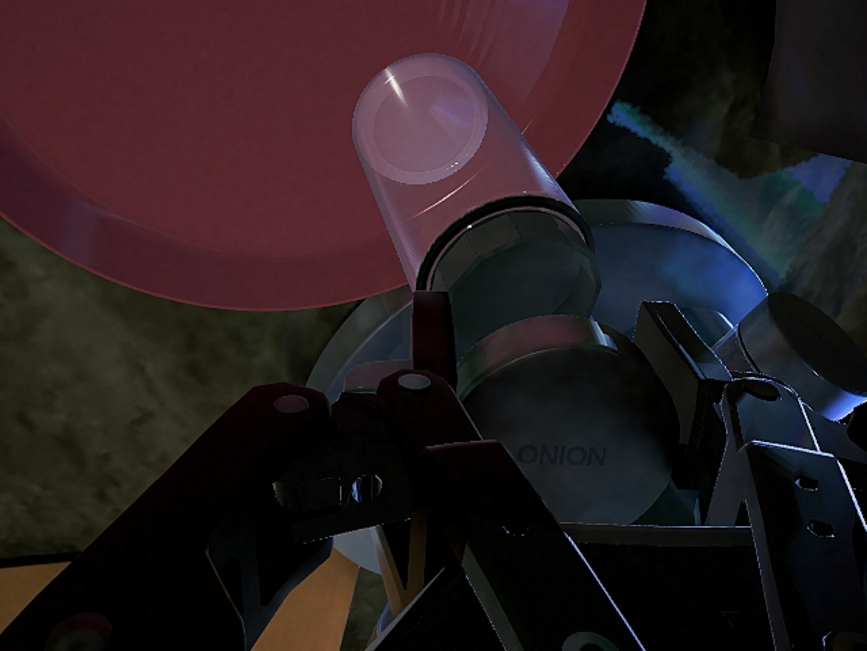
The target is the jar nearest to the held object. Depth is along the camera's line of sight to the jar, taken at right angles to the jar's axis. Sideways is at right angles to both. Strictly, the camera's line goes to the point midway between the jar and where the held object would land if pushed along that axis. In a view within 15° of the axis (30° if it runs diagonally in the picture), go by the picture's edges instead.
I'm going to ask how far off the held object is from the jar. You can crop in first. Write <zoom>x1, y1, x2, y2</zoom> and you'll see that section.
<zoom>240, 110, 690, 560</zoom>
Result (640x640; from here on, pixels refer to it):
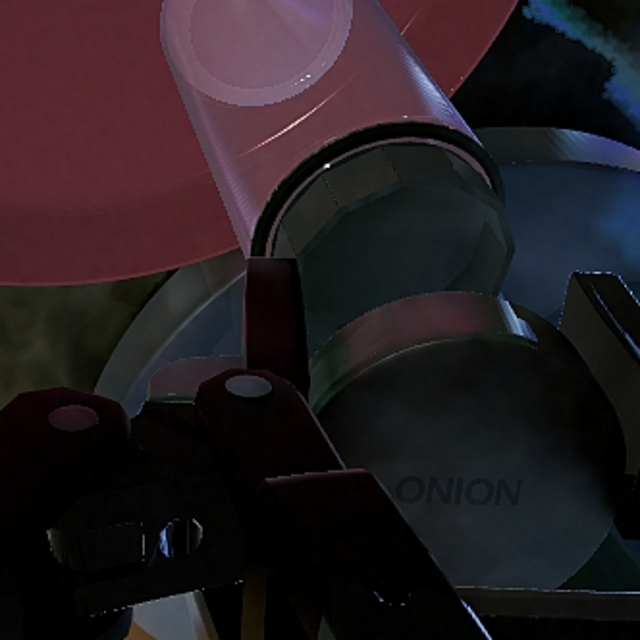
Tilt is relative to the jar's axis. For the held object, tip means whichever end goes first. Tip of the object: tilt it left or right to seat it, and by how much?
Left by 4°
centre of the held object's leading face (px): [439, 437]
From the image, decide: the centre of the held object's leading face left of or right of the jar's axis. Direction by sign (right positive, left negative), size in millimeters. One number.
-6.0
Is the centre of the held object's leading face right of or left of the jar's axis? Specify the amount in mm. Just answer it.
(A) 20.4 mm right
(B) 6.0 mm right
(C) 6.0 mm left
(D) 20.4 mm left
C
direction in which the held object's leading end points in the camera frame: [-0.04, -0.41, 0.91]
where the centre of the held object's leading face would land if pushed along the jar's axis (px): [366, 293]
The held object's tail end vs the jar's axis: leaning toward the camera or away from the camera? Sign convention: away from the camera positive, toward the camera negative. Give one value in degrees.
-21
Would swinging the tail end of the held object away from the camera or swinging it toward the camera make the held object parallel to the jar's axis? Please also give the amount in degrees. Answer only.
21° away
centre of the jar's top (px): [401, 277]
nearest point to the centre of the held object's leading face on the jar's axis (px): [480, 419]
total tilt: 22°
